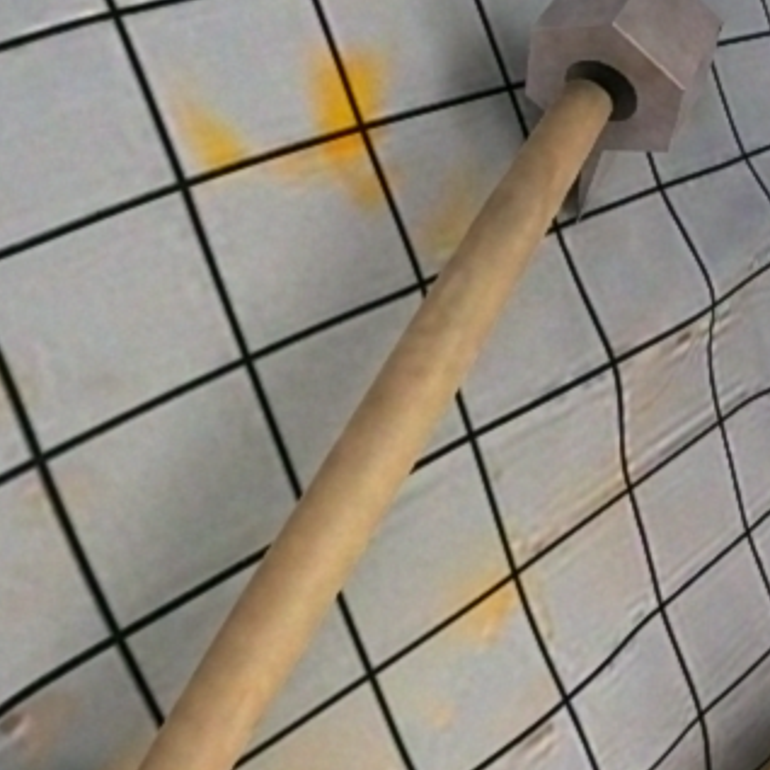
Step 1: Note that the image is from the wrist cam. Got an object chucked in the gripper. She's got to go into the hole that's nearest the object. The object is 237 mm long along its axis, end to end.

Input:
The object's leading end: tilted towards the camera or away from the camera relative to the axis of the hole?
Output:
Towards

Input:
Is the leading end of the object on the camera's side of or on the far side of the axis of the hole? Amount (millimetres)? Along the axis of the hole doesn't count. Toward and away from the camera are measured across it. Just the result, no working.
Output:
Far side, 3.1 mm

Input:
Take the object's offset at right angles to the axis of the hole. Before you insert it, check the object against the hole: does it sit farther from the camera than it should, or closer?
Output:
Farther

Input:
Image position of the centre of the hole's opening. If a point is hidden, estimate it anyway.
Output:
[600, 91]

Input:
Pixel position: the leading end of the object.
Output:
[589, 96]

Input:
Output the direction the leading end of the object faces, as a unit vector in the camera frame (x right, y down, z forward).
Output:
[0.50, -0.85, 0.18]

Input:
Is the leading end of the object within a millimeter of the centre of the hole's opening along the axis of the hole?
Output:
Yes

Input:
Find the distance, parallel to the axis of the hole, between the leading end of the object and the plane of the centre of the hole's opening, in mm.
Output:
0.1 mm

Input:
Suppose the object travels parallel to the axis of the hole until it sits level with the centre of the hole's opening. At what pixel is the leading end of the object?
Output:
[589, 96]

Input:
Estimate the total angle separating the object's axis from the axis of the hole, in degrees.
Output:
1.7 degrees

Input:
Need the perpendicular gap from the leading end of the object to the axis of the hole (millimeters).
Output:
3.4 mm
